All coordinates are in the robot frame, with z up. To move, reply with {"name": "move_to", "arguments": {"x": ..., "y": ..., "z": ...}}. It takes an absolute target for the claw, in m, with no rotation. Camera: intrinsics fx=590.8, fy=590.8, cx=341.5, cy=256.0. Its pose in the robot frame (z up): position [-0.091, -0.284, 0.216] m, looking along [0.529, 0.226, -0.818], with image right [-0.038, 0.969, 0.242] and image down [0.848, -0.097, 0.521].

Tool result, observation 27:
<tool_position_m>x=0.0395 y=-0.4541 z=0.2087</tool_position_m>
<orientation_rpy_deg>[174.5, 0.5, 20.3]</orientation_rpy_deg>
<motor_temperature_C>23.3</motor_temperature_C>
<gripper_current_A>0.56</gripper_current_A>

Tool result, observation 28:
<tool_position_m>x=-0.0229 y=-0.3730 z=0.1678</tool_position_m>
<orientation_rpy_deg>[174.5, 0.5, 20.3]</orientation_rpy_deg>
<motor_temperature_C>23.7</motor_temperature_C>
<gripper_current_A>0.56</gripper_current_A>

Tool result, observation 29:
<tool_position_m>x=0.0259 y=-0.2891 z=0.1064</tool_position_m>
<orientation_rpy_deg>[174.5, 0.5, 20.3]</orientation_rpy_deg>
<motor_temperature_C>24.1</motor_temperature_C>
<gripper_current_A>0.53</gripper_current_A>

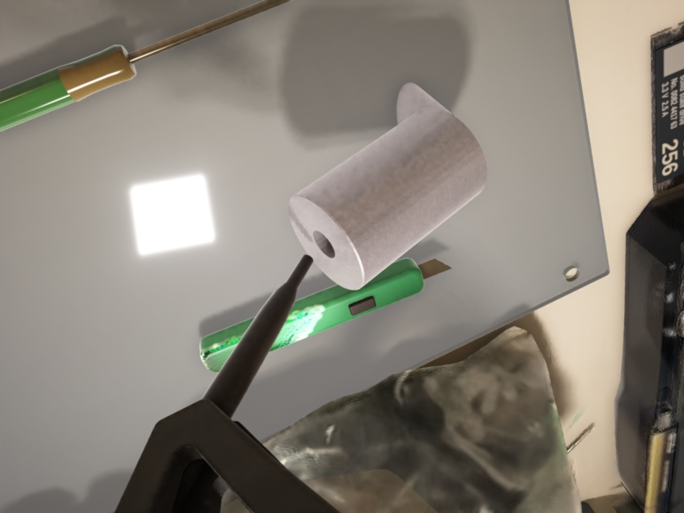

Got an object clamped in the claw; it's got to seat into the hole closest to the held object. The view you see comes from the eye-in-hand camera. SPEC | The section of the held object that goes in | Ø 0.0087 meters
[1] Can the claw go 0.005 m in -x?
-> {"name": "move_to", "arguments": {"x": 0.0209, "y": -0.2891, "z": 0.1064}}
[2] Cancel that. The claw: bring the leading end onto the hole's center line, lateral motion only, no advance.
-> {"name": "move_to", "arguments": {"x": 0.0219, "y": -0.2888, "z": 0.1098}}
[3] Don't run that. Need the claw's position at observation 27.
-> x=0.0395 y=-0.4541 z=0.2087
